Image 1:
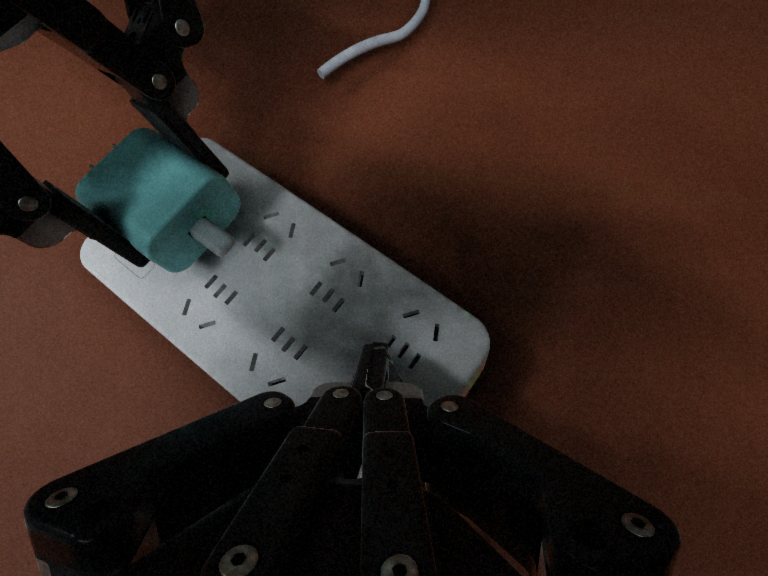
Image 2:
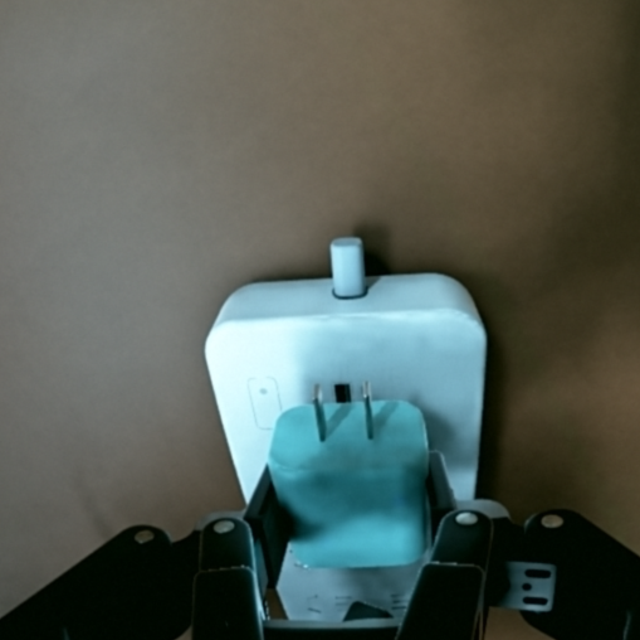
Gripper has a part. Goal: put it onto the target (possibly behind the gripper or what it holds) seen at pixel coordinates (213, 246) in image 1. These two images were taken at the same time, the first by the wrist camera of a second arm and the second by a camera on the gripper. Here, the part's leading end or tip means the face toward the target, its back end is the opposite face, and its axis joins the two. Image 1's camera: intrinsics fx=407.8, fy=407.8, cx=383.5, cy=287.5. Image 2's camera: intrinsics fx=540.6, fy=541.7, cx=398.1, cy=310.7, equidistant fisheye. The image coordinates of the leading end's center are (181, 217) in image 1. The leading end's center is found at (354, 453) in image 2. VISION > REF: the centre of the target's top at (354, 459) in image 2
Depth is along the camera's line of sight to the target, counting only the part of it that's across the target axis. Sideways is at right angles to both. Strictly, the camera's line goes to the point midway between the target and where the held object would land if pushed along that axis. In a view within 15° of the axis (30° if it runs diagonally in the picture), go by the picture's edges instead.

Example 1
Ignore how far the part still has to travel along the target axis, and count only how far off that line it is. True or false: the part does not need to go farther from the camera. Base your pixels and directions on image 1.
True
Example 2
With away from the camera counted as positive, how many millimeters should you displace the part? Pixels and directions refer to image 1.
-13.9 mm
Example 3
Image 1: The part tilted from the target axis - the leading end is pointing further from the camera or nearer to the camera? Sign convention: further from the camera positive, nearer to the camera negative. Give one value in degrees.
0
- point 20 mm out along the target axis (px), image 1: (191, 226)
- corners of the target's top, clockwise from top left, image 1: (67, 253), (196, 128), (363, 239), (234, 397)
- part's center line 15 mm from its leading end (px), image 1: (161, 199)
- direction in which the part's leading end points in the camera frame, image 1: [0.06, 0.32, 0.95]
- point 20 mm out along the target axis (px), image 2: (354, 502)
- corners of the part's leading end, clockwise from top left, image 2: (289, 402), (408, 396), (411, 496), (309, 500)
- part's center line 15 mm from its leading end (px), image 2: (353, 488)
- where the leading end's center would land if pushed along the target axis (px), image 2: (354, 429)
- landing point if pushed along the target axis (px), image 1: (194, 229)
